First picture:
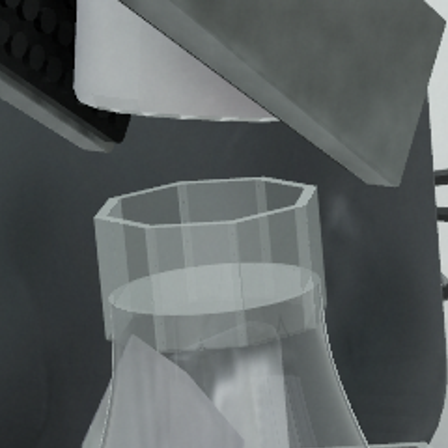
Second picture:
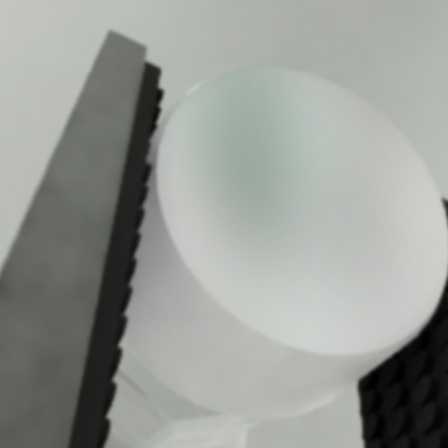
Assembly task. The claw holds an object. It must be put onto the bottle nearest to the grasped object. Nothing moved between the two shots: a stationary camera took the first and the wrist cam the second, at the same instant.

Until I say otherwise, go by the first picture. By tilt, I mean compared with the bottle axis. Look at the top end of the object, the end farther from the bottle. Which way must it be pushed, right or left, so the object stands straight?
Left
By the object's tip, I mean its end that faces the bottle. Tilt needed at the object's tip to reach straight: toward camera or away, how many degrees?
Away, 6°
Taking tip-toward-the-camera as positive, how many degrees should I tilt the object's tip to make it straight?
-6 degrees
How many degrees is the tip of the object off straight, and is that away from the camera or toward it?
6°, toward the camera
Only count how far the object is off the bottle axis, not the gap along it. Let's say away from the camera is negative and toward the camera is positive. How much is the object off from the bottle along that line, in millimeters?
-0.8 mm
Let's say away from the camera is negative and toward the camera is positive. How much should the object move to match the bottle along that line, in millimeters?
+0.8 mm
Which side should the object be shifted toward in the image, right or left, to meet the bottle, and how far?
Left, 1.5 mm
